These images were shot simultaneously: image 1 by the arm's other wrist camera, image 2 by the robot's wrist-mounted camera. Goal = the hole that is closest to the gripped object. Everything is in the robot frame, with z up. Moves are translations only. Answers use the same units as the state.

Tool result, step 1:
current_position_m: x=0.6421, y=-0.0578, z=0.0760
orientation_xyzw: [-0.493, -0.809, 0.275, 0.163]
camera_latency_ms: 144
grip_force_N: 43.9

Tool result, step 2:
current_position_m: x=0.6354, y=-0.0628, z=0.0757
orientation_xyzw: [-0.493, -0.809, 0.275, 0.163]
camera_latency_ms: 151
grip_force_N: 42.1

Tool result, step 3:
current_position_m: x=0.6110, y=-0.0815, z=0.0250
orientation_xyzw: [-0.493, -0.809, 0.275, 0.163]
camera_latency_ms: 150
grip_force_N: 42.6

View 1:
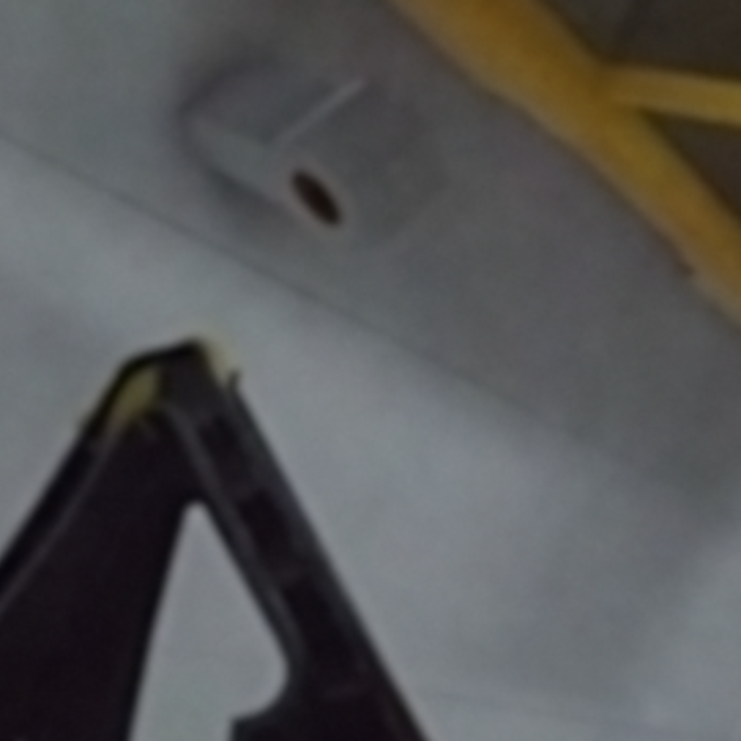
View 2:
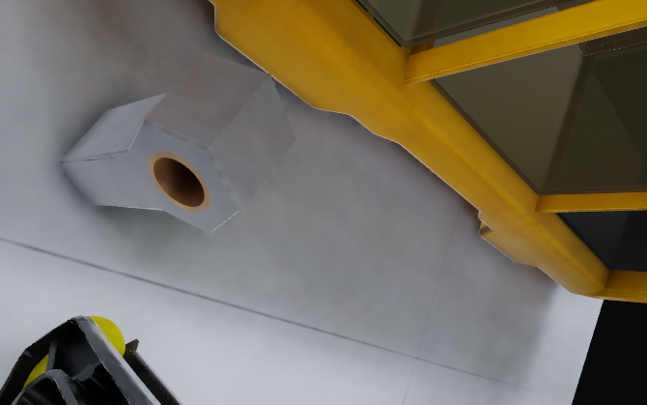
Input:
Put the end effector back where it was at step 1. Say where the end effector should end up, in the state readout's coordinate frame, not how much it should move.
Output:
x=0.6421, y=-0.0578, z=0.0760
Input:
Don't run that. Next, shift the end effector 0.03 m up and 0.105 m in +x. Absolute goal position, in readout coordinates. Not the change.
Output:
x=0.7160, y=-0.0815, z=0.0550
